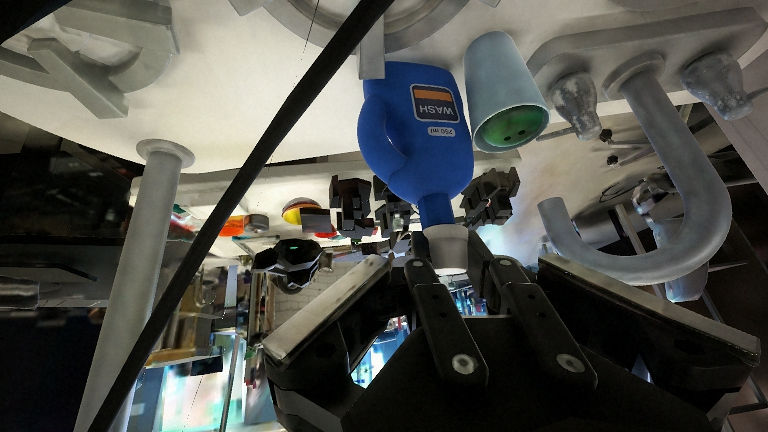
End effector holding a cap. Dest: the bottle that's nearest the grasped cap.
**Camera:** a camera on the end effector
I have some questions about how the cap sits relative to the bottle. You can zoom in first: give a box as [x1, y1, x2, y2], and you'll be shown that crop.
[400, 190, 500, 290]
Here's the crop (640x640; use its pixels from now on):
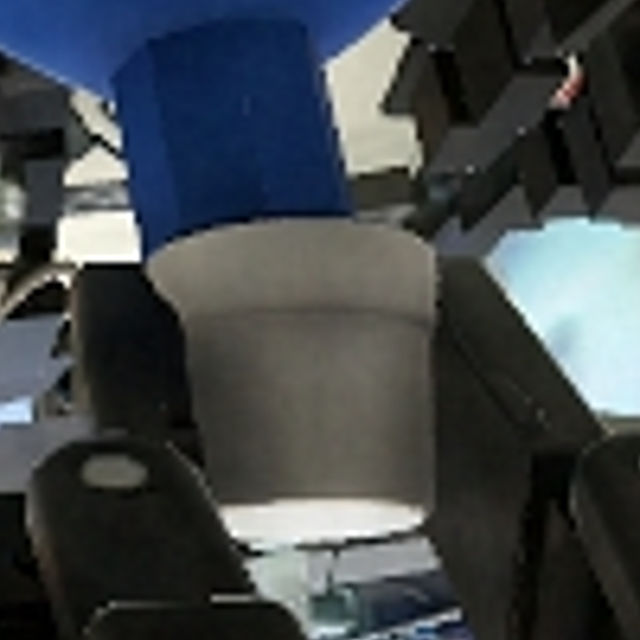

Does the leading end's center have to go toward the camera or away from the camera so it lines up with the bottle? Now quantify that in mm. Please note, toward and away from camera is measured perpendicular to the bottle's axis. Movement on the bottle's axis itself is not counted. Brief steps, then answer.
Leading end at (286, 262), bottle at (251, 247)
Gap along the axis ≈ 3.3 mm
Pushed straight on, it lands at (279, 228)
Its miss has a component of 13.4 px toward the camera
Scale that way ≈ 3.64 px/mm
Offset = 13.4 / 3.64 = 3.7 mm
So: away, 3.7 mm

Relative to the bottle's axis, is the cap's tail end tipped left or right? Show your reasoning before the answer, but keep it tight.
Leading end at (286, 262)
20 mm back along its center line: (302, 487)
If it were straight, that would be at (332, 483)
The difference has a component of 30.5 px left
At about 12.01 px/mm, that's 30.5 / 12.01 = 2.5 mm
Its tail end leans asin(2.5 / 20) = 7° that way, so its leading end points right
So: left
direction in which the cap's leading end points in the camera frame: [0.01, -0.94, 0.35]
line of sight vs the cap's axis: 73 deg
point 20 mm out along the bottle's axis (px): (293, 460)
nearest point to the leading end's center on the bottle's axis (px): (258, 281)
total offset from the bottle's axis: 4.6 mm
